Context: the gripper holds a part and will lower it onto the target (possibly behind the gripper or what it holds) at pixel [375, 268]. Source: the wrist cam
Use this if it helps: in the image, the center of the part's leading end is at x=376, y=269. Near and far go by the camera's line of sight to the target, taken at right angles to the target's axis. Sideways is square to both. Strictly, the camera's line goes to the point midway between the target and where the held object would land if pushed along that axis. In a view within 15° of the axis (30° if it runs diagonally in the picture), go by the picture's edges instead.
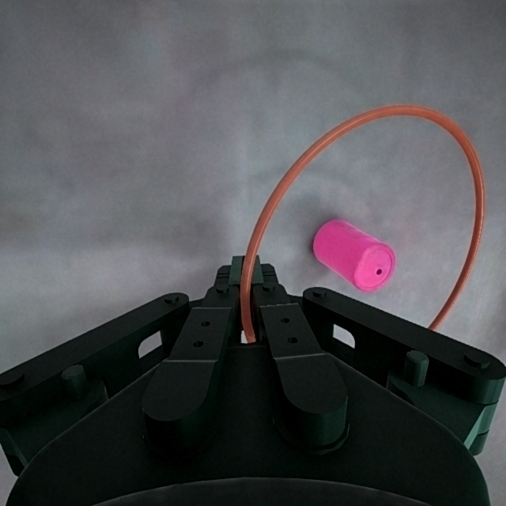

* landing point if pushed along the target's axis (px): x=365, y=263
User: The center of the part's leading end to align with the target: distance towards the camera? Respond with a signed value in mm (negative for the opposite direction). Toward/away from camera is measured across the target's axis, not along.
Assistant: -8.2
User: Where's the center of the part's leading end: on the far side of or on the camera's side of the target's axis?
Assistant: camera's side
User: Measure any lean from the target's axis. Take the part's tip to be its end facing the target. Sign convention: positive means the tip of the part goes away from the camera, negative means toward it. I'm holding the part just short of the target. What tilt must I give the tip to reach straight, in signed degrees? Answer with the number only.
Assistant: 5
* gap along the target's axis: 8.7 mm
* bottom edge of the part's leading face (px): x=305, y=390
